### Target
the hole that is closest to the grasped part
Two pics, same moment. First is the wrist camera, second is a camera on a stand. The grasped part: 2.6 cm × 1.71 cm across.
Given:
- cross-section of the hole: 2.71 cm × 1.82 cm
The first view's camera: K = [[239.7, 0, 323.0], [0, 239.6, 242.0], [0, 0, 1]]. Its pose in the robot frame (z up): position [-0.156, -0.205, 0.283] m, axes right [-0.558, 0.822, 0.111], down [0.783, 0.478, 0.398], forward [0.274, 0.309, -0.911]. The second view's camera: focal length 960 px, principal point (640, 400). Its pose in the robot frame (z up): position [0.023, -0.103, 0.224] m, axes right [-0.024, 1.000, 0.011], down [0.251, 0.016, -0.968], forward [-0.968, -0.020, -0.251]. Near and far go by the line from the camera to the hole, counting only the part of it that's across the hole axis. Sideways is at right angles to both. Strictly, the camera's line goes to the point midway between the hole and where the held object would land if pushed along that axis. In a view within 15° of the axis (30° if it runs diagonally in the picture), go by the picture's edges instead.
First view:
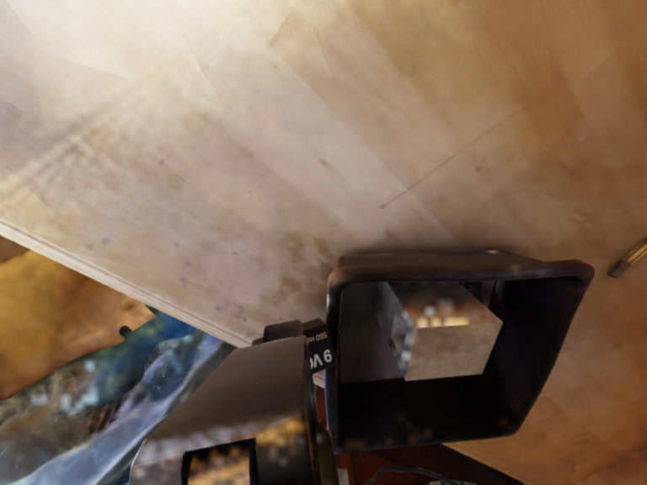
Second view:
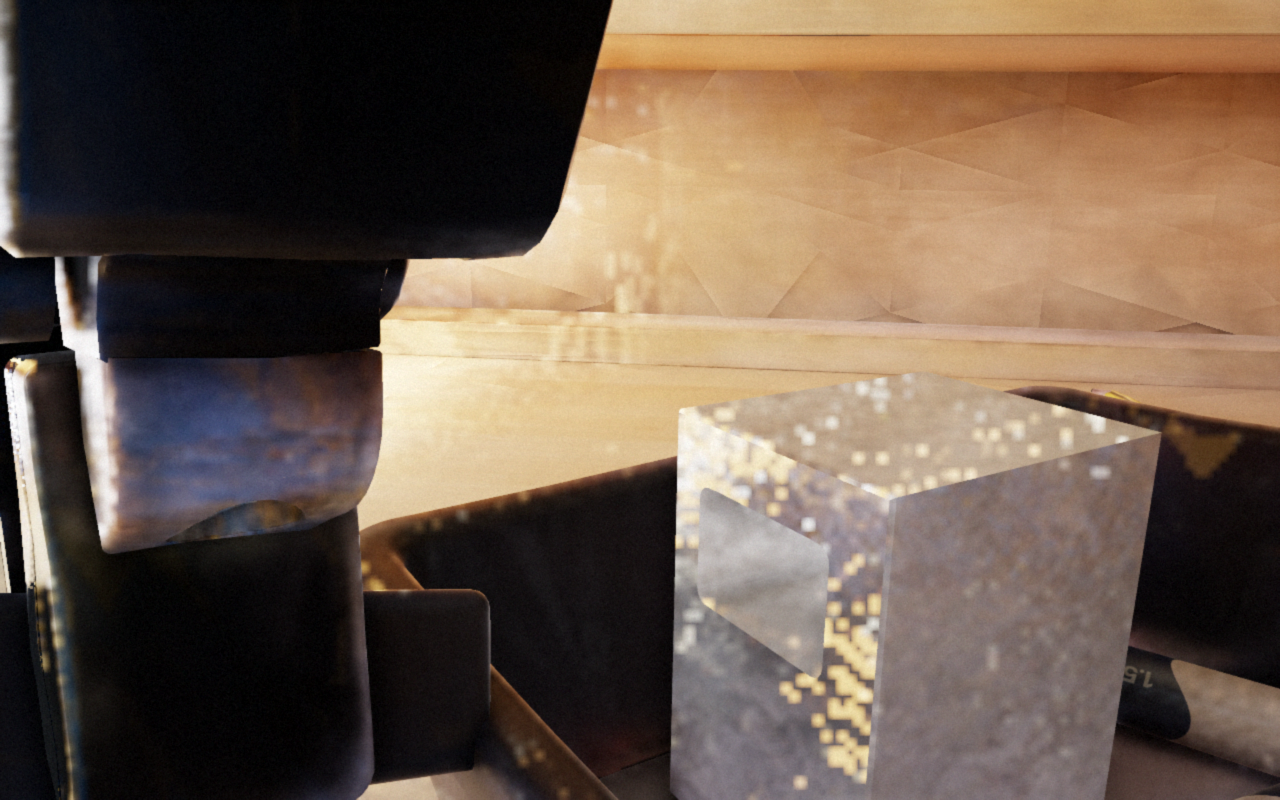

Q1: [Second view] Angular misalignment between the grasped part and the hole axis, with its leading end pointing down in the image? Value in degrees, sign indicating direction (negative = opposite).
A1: 10.2

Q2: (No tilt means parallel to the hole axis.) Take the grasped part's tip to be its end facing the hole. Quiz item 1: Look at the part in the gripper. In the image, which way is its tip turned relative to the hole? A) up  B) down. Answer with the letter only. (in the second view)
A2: B

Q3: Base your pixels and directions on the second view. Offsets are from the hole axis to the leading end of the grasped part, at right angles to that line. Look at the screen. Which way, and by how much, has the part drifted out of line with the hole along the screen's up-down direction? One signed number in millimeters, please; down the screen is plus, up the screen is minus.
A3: +1.0 mm

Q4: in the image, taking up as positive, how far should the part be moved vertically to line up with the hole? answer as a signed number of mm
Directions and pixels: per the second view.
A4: +1.0 mm

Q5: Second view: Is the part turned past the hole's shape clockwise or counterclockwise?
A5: counterclockwise

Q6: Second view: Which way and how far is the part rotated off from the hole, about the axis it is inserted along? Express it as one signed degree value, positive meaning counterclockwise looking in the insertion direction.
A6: +24.4°

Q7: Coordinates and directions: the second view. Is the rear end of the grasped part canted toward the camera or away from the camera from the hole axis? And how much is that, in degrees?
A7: Toward, 13.0°

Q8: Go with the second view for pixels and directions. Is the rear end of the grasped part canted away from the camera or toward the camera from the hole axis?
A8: Toward

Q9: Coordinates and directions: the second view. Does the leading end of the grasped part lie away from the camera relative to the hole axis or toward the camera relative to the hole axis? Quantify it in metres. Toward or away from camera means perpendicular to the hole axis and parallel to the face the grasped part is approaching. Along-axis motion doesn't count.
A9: Toward, 0.0026 m

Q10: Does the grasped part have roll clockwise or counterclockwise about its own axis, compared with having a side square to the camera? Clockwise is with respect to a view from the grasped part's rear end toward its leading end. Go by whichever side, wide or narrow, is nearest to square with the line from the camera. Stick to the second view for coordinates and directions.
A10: Clockwise
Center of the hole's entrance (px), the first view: (398, 330)
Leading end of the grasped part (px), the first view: (328, 339)
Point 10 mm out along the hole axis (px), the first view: (383, 331)
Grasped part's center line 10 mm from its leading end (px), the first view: (313, 345)
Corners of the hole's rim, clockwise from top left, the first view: (396, 305), (408, 324), (401, 357), (390, 336)
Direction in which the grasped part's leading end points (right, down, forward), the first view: [0.93, -0.22, 0.31]
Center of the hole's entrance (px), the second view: (756, 576)
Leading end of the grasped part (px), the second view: (433, 675)
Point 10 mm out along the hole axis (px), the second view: (695, 593)
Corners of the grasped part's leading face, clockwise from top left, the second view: (380, 600), (497, 589), (498, 768), (377, 749)
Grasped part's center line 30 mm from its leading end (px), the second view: (123, 697)
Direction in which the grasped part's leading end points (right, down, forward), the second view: [0.76, 0.12, 0.64]
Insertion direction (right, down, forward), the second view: [0.85, -0.12, 0.51]
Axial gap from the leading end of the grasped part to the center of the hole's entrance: 0.0461 m
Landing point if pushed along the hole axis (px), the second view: (769, 580)
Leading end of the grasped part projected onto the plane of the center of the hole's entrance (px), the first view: (398, 334)

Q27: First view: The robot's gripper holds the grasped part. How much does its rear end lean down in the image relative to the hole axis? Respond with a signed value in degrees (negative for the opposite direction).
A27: 15.0
